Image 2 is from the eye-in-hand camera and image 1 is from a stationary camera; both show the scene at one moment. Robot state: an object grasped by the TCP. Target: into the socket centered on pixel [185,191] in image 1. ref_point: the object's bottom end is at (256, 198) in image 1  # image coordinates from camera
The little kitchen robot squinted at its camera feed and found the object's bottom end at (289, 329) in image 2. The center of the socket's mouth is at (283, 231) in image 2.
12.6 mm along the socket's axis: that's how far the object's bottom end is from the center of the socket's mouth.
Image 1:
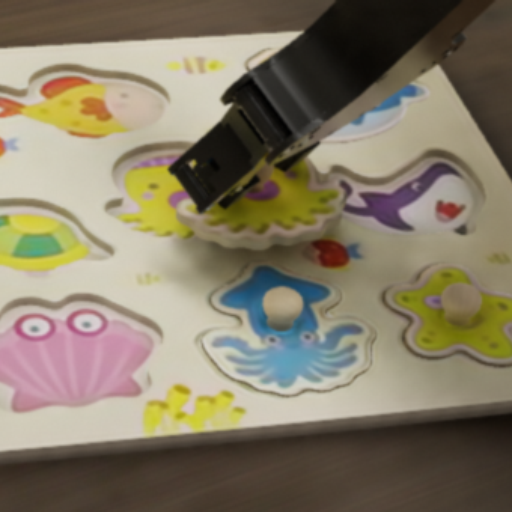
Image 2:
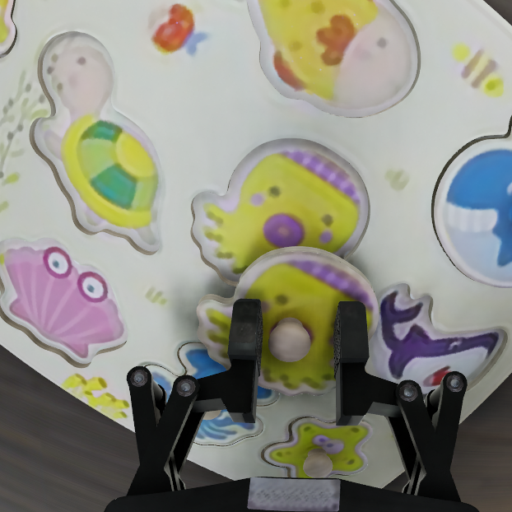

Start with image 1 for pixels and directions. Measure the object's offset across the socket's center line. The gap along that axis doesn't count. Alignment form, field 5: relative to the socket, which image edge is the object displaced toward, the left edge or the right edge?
Right edge
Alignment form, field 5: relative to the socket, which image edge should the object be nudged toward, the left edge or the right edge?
Left edge
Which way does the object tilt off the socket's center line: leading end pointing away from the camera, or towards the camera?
Away
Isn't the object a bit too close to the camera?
Yes
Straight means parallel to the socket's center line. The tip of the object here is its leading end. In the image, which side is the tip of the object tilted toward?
Left
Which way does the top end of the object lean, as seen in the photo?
Right
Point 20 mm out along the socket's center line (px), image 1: (190, 144)
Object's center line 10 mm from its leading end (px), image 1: (260, 175)
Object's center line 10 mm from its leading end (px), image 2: (288, 347)
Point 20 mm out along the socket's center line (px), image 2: (283, 254)
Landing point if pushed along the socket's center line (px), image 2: (288, 310)
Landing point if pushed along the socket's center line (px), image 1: (252, 227)
